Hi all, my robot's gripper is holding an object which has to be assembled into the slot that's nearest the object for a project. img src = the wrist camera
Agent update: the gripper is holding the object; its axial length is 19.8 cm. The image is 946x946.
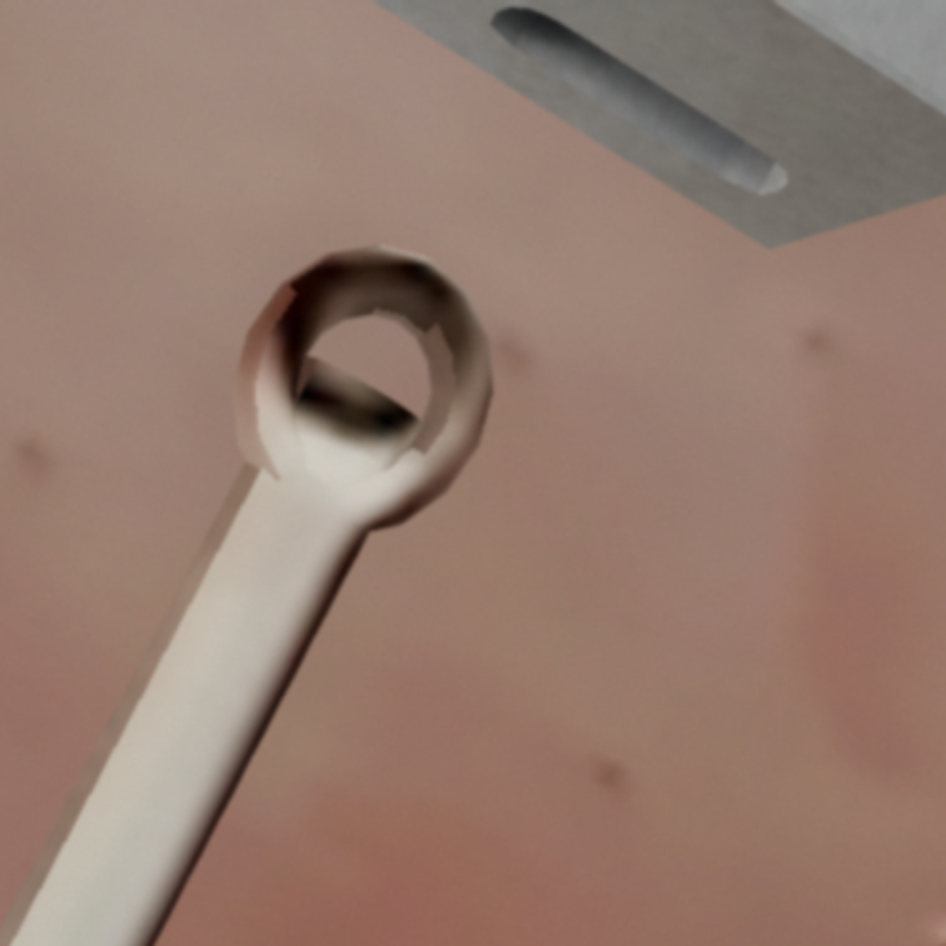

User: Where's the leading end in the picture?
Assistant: [431, 259]
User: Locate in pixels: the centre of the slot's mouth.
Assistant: [641, 102]
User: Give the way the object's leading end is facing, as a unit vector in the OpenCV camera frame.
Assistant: [0.47, -0.88, 0.05]
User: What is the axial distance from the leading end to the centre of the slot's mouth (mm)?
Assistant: 12.6
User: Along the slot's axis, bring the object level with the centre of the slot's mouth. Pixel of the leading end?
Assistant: [488, 151]
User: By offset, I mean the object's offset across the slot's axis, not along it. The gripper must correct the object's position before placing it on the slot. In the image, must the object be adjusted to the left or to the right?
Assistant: To the right
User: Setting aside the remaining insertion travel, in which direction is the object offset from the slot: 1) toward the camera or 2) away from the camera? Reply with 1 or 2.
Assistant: 2
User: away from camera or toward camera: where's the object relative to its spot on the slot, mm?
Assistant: away from camera, 30.2 mm
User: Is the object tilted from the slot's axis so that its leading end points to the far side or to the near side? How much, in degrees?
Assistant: 1° to the near side
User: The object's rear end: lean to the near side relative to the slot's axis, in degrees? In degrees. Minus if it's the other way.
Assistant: -1
